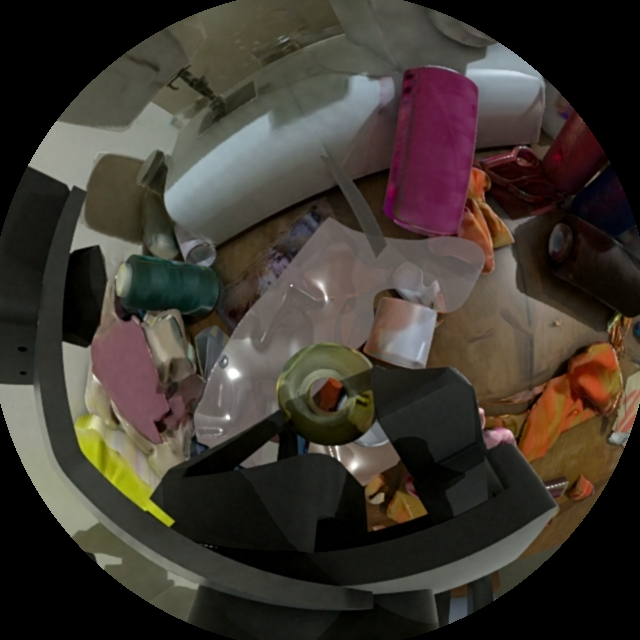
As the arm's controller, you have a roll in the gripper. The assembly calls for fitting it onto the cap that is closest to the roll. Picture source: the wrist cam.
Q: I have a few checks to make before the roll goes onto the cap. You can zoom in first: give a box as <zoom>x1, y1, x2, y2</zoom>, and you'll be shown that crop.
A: <zoom>200, 240, 440, 480</zoom>
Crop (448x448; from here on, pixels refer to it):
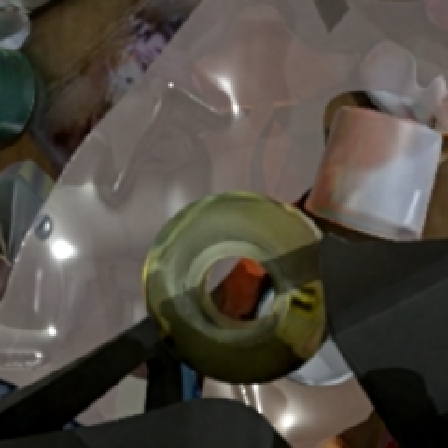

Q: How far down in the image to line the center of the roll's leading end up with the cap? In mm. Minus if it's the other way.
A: 21.4

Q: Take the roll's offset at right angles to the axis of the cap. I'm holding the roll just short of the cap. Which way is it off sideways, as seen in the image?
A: Left.

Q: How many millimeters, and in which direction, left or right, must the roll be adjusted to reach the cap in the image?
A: 18.9 mm, right

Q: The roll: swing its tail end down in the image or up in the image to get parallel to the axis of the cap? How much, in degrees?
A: down, 4 degrees

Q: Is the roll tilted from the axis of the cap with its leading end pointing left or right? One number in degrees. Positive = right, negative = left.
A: -7

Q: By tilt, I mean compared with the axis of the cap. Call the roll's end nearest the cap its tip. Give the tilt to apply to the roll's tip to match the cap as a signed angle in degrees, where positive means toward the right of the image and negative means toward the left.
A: +7°

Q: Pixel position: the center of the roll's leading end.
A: (243, 286)

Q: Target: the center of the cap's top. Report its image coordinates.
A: (313, 333)

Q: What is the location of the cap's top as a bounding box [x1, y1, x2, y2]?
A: [253, 274, 376, 386]

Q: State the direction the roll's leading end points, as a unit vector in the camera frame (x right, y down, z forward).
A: [0.27, 0.10, 0.96]

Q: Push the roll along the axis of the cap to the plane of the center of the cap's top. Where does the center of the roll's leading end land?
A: (262, 270)

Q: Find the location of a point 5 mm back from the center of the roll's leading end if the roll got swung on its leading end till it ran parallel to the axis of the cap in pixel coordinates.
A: (237, 291)
